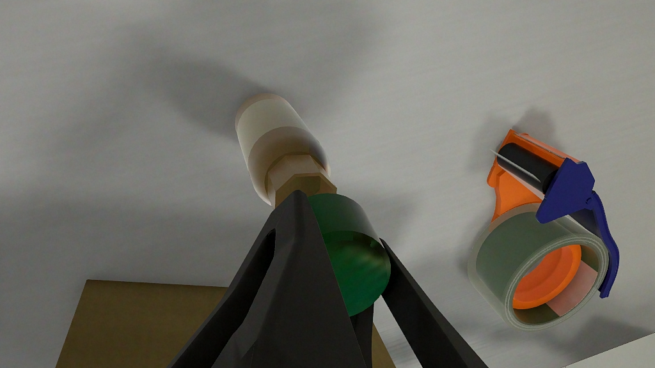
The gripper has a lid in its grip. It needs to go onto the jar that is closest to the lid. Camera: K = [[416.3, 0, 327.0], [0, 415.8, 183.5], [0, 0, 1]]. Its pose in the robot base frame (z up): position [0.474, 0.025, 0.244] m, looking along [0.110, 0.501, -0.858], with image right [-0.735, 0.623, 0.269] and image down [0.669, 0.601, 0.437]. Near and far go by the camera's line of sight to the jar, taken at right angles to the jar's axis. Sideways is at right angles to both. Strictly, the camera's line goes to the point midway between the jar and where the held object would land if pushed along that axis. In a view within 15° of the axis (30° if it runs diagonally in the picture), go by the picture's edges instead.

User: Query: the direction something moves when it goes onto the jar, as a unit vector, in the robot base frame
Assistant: [0.00, 0.00, -1.00]
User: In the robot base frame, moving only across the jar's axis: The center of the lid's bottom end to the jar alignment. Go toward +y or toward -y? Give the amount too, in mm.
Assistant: +y, 4.0 mm
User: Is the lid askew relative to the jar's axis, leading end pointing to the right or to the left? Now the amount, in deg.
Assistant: Right, 5 degrees
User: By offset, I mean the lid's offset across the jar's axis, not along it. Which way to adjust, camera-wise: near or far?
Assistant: Far.
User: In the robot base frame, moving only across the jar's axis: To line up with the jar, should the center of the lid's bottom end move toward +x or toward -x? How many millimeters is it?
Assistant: +x, 2.2 mm
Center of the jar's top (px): (306, 202)
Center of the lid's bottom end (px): (324, 235)
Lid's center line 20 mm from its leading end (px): (337, 274)
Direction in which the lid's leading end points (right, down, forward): [-0.19, -0.45, 0.87]
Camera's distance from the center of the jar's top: 16.6 cm
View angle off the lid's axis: 36 degrees
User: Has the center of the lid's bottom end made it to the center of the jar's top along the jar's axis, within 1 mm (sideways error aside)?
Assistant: No
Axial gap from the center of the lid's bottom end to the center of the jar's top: 31.2 mm
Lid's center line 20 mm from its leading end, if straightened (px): (342, 273)
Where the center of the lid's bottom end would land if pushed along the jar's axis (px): (303, 192)
